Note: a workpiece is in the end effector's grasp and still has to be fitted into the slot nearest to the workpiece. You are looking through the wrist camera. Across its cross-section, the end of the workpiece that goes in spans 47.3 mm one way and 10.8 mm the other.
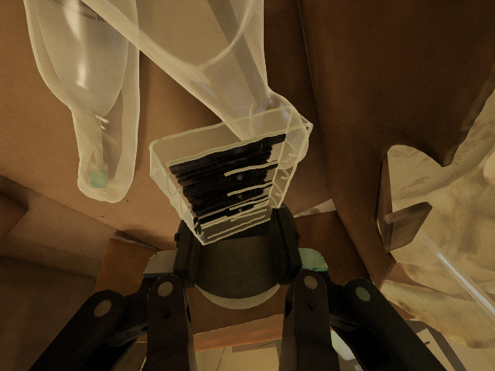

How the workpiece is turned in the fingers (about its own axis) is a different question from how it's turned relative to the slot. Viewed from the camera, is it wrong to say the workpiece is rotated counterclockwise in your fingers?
No
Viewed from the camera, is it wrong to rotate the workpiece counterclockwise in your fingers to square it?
Yes
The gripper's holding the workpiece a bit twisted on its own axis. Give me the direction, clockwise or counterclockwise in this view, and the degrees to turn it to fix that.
Clockwise, 20°
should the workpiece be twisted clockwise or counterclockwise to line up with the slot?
clockwise
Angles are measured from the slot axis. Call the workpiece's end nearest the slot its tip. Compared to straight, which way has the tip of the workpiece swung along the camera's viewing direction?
Away from the camera
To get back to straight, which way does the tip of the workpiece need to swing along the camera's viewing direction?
Toward the camera
